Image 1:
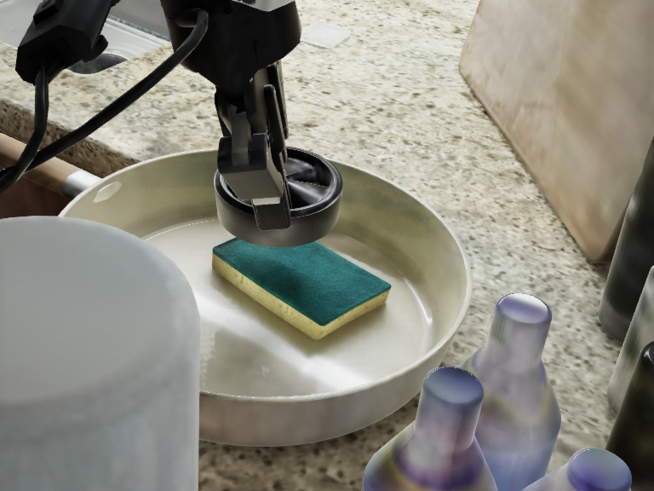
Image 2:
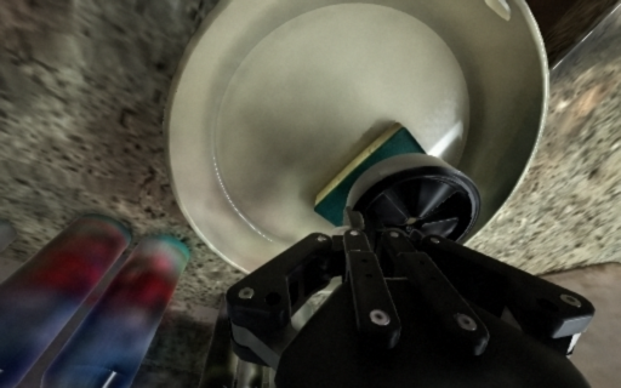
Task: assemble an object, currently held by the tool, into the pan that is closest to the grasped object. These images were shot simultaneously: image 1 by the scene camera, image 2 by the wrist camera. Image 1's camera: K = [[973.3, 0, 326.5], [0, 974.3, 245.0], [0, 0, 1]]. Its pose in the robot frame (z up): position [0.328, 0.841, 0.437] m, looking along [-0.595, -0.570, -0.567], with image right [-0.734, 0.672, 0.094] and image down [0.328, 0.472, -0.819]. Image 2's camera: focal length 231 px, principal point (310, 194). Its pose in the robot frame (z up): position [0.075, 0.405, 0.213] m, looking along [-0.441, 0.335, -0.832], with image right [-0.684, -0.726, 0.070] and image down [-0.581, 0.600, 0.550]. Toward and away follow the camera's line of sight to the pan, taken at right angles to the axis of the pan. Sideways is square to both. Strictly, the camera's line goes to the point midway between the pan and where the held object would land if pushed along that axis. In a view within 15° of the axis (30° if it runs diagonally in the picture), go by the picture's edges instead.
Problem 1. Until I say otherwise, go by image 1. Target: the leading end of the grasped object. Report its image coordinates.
(277, 210)
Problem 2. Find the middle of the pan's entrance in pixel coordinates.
(261, 251)
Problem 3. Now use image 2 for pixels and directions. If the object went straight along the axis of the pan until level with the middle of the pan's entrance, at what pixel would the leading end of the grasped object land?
(396, 194)
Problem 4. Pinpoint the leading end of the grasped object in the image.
(401, 202)
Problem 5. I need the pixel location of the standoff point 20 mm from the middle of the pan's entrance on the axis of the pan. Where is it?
(362, 201)
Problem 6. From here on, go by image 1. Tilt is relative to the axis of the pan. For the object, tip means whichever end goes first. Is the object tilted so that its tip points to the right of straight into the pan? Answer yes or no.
yes
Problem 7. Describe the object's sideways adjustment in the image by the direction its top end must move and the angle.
Right, 2°
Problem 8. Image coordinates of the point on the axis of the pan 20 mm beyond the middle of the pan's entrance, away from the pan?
(262, 226)
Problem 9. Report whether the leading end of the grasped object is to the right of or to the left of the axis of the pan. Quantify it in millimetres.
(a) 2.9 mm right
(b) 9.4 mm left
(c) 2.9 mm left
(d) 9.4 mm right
d
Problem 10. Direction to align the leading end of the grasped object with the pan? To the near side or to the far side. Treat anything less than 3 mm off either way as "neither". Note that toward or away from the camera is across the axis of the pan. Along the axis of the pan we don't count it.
Near side
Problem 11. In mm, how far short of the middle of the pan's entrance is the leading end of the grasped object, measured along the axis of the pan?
10.9 mm
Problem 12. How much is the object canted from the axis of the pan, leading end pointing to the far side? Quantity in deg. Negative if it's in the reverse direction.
1
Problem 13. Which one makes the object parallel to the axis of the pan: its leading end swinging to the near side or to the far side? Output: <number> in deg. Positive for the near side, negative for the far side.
1
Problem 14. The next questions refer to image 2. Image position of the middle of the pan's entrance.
(355, 187)
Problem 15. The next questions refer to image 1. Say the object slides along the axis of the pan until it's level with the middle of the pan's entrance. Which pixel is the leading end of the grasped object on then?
(276, 223)
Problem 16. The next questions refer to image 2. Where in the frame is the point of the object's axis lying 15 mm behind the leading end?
(409, 213)
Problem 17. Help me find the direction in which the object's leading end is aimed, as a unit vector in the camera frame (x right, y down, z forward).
[-0.05, -0.52, 0.85]
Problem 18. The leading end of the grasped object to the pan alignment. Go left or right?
Left
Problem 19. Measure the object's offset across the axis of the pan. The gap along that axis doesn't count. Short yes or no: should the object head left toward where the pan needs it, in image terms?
Yes
